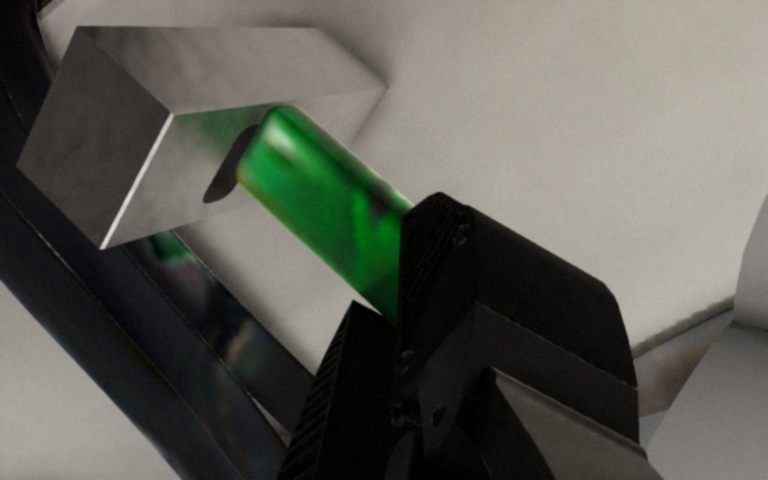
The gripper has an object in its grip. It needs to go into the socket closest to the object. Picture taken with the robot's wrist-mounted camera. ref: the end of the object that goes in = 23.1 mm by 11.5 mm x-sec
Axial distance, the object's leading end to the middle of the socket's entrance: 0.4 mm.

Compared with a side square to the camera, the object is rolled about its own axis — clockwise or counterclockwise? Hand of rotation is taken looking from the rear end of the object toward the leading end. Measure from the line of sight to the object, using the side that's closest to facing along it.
Counterclockwise
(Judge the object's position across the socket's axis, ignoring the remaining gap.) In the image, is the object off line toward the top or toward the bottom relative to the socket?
Toward the top
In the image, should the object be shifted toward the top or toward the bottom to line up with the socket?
Toward the bottom
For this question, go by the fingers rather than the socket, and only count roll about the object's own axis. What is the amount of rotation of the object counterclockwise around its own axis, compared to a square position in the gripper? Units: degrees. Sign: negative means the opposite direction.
-1
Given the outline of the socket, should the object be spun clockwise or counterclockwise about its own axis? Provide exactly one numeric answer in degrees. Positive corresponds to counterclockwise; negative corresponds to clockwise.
-1
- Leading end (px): (259, 137)
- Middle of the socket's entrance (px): (235, 164)
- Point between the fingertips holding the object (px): (430, 289)
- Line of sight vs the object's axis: 65°
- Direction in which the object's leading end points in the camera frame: [-0.72, -0.65, 0.25]
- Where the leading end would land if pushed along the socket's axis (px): (257, 136)
